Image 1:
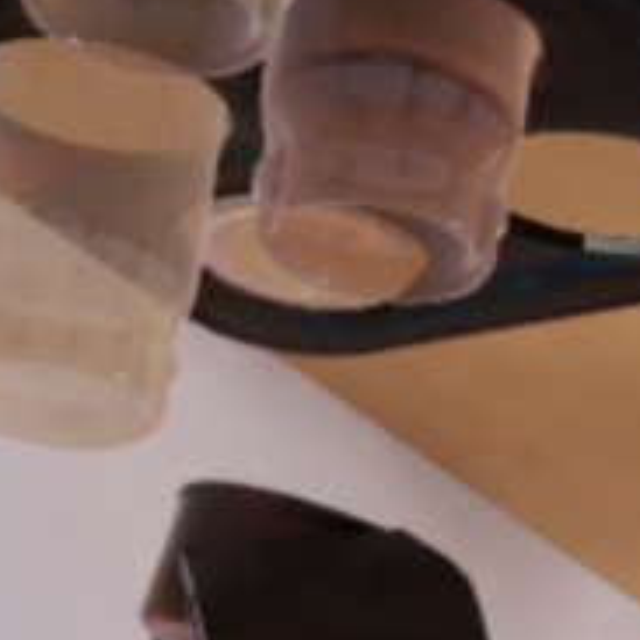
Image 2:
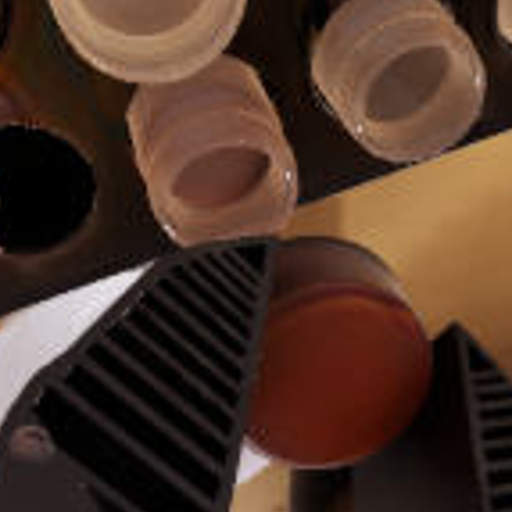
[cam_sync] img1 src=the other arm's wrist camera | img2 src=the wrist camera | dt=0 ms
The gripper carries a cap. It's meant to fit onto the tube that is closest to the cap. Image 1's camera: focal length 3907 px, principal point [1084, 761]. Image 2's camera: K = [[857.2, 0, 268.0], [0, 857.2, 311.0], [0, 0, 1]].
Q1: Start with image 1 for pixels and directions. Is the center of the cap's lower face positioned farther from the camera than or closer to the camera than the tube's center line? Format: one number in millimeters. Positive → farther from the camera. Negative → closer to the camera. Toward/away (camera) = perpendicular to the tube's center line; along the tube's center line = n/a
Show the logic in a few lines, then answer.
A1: Image 1: leading end at [321, 537], tube at [373, 253]
Image 2: leading end at [306, 330], tube at [229, 200]
Let g be the gap along the axis, d the offset away from image 1's camera, and s the offset to the right in image 1
s ≈ -1.4 mm
In image 1 it looks 30.2 mm out along the axis: 0.9 g + 0.44 d = 30.2
In image 2 it looks 21.9 mm out along the axis: 0.58 g - 0.52 d + 0.63 s = 21.9
Solving: g = 35.6 mm, d = -4.1 mm
Answer: -4.1
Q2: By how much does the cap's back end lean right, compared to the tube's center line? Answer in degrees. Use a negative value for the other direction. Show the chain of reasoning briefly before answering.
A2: Leading end at [321, 537]
10 mm back along its center line: [290, 625]
If it were straight, that would be at [309, 625]
The difference has a component of 19.1 px left
At about 9.8 px/mm, that's 19.1 / 9.8 = 1.9 mm
Its back end leans asin(1.9 / 10) = 11° that way, so its leading end points right
Answer: -11
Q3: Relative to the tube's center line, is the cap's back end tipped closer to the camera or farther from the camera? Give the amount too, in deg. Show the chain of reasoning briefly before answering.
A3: If it were straight, the cap would be seen about 68° from end-on
It's seen about 78° from end-on
Its back end leans 78 - 68 = 10° farther from the camera, so its leading end points closer to the camera
Answer: Farther, 10°
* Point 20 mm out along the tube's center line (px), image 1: [351, 420]
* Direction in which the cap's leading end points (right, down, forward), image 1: [0.28, -0.94, 0.21]
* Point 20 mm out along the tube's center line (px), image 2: [253, 268]
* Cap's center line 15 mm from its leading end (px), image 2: [327, 382]
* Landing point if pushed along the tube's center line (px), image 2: [253, 199]
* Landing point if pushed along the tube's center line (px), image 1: [362, 234]
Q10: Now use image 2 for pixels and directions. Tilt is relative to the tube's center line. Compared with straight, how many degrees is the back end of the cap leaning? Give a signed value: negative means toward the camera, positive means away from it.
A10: -15°
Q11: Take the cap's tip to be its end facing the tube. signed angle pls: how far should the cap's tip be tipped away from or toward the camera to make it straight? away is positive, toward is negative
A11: -15°
